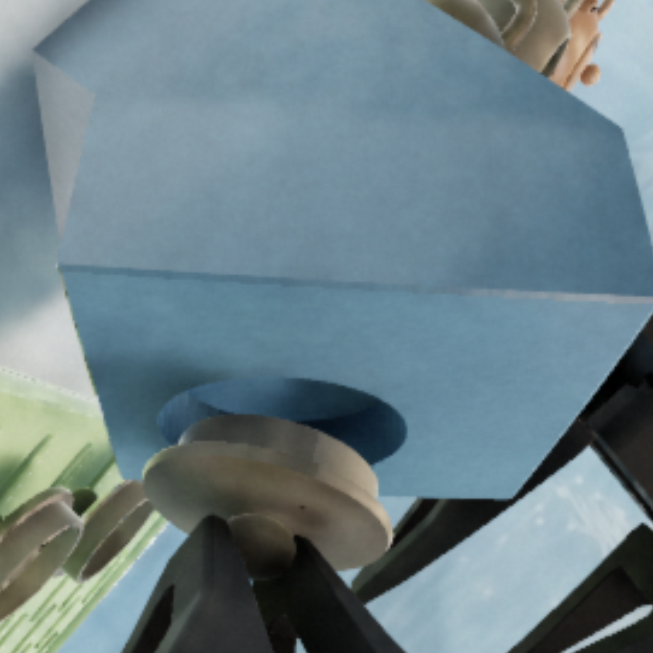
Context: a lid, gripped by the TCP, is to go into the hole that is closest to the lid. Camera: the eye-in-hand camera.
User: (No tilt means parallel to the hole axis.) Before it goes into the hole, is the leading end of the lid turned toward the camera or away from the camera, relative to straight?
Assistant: away
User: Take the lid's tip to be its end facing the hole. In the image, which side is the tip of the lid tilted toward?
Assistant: Right
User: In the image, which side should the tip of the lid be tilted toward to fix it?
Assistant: Left
